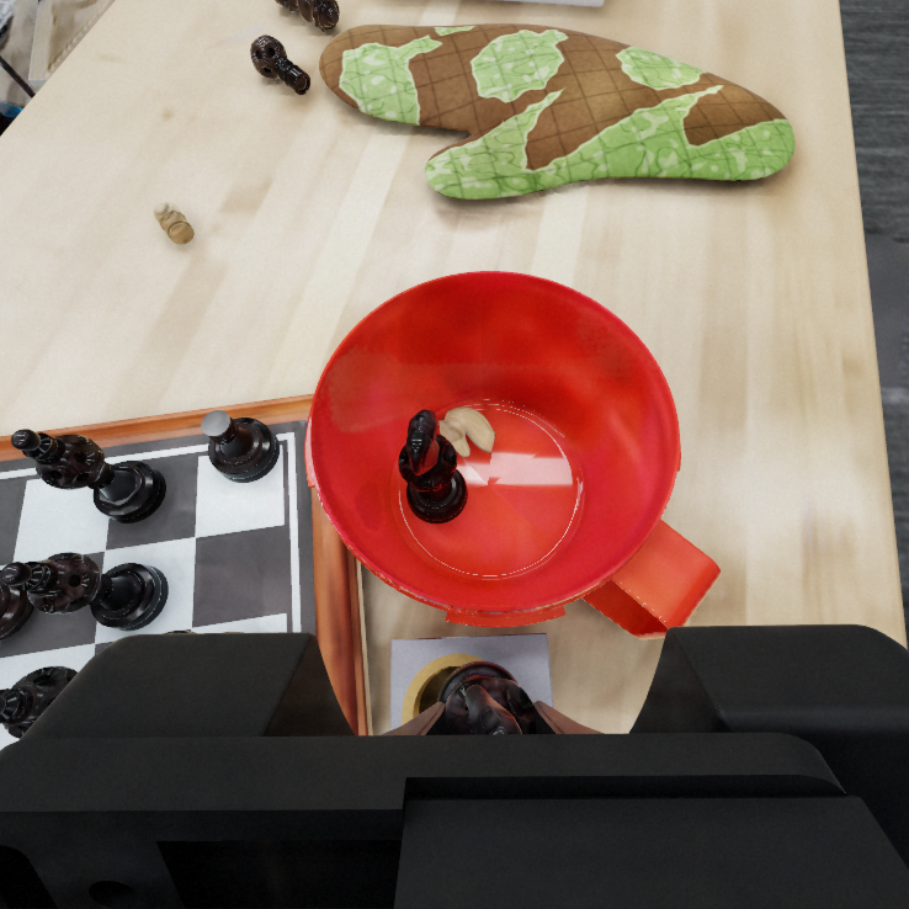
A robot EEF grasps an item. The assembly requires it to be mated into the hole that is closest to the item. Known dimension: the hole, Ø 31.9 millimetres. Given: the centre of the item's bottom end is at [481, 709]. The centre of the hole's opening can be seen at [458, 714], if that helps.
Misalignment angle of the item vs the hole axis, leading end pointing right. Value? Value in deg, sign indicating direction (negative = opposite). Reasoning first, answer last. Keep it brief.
Leading end at [481, 709]
50 mm back along its center line: [489, 728]
If it were straight, that would be at [484, 722]
The difference has a component of 4.4 px right
At about 3.87 px/mm, that's 4.4 / 3.87 = 1.1 mm
Its tail end leans asin(1.1 / 50) = 1° that way, so its leading end points left
Final answer: -1
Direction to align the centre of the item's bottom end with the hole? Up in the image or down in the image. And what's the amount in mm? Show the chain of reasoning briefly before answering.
Leading end at [481, 709], hole at [458, 714]
Gap along the axis ≈ 3.6 mm
Pushed straight in, it lands at [480, 708]
Its miss has a component of 5.7 px up in the image
Scale that way ≈ 3.18 px/mm
Offset = 5.7 / 3.18 = 1.8 mm
Final answer: Down, 1.8 mm
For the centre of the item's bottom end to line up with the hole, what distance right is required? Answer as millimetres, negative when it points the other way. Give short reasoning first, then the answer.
Leading end at [481, 709], hole at [458, 714]
Gap along the axis ≈ 3.6 mm
Pushed straight in, it lands at [480, 708]
Its miss has a component of 22.6 px right
Scale that way ≈ 2.84 px/mm
Offset = 22.6 / 2.84 = 8.0 mm
Final answer: -8.0
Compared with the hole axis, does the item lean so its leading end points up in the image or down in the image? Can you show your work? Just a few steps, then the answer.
Leading end at [481, 709]
50 mm back along its center line: [489, 728]
If it were straight, that would be at [484, 722]
The difference has a component of 6.2 px down in the image
At about 4.37 px/mm, that's 6.2 / 4.37 = 1.4 mm
Its tail end leans asin(1.4 / 50) = 2° that way, so its leading end points up in the image
Final answer: Up
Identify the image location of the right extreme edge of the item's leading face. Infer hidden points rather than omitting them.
[525, 709]
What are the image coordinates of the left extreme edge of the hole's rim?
[412, 714]
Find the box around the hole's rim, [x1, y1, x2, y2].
[412, 665, 503, 767]
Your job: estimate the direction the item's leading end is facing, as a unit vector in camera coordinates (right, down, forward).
[-0.02, 0.37, 0.93]
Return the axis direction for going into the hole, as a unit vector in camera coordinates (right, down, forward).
[0.00, 0.40, 0.92]
